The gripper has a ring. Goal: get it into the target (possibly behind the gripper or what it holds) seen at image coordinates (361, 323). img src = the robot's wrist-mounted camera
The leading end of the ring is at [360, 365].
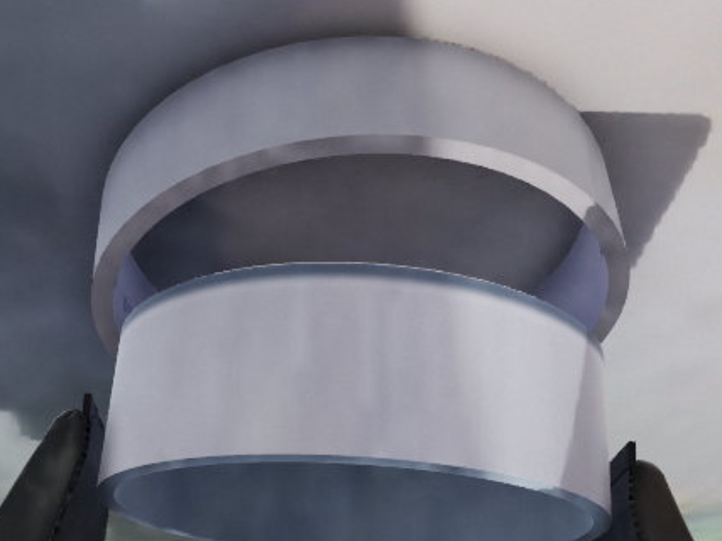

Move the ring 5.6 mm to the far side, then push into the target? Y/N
No. Tilt the ring's tail end 6.4° right and 10.1° to the near side, pivoting on its leading end. Then make that move, and push it straight in.
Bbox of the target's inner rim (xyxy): [112, 155, 605, 431]
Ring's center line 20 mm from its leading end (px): [351, 521]
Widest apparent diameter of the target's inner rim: 495 px
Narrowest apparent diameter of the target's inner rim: 273 px
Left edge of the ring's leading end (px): [128, 355]
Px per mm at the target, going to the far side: 3.9
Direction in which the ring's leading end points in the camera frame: [0.06, -0.93, 0.37]
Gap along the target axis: 10.0 mm
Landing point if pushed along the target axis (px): [356, 301]
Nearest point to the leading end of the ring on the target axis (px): [365, 386]
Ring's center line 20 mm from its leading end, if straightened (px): [369, 512]
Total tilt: 12.0°
